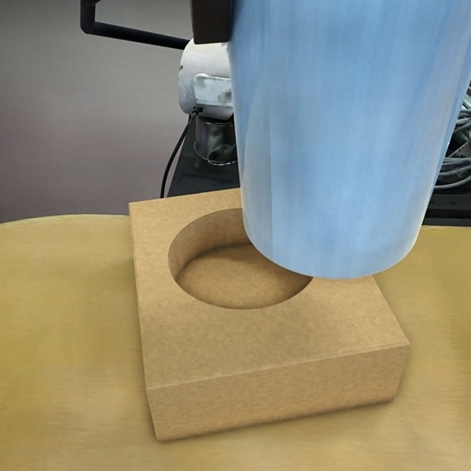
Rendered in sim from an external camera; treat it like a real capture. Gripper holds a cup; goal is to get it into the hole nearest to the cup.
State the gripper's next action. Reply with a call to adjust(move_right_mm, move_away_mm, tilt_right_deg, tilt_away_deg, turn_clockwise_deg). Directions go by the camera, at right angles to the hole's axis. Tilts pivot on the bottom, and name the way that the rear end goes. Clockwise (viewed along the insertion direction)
adjust(-22.8, 18.5, 0, 1, 0)

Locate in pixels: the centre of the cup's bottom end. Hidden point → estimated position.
(328, 221)

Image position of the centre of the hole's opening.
(242, 253)

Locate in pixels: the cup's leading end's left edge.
(243, 218)

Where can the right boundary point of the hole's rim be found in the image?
(319, 257)

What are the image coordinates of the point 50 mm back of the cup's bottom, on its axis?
(352, 10)

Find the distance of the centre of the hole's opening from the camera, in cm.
17.1 cm

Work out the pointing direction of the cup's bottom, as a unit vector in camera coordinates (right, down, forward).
[0.04, 0.74, 0.67]

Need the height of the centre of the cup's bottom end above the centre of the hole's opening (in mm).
29 mm

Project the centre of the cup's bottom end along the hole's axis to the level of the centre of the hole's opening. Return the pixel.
(318, 301)

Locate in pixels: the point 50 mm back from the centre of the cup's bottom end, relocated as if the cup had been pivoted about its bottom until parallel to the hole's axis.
(353, 9)
